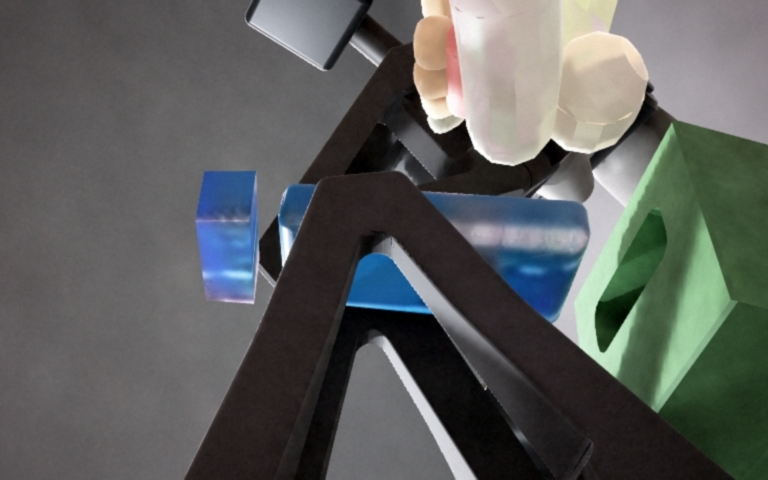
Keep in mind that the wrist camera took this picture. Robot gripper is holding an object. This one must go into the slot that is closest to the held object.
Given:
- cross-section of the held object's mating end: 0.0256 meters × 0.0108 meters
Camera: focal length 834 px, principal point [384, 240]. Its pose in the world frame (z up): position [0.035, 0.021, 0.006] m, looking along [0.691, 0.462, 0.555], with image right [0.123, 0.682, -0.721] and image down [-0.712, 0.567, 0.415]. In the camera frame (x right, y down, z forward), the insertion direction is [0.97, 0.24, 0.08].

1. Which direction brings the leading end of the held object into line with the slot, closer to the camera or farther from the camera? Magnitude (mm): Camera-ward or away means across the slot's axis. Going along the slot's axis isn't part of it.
4 mm closer

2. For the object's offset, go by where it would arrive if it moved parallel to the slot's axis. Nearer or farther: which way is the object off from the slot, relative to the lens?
Farther

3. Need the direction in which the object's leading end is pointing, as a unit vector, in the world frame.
[0.12, 0.75, -0.65]

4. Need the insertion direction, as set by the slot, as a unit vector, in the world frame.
[0.00, 0.83, -0.55]

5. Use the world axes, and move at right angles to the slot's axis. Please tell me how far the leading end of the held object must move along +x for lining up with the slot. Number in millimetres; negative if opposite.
-3

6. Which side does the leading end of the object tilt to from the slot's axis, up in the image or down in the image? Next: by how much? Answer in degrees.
10° up

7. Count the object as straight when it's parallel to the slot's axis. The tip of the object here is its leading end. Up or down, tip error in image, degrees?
Up 10°

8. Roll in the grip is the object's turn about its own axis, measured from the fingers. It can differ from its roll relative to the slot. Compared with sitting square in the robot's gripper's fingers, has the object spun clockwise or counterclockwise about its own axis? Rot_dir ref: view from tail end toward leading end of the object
counterclockwise

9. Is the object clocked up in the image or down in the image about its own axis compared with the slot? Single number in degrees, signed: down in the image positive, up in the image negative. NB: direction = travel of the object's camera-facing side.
8

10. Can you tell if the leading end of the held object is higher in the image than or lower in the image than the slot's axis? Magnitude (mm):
1 mm higher

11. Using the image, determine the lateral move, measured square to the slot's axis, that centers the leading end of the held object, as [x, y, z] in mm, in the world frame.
[-3.1, -1.3, -1.9]
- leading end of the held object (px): [574, 264]
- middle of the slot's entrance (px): [627, 281]
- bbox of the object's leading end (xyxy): [553, 197, 599, 328]
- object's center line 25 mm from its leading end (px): [434, 255]
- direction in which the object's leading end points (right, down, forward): [0.99, 0.07, 0.07]
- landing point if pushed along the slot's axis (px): [620, 276]
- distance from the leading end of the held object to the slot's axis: 4 mm
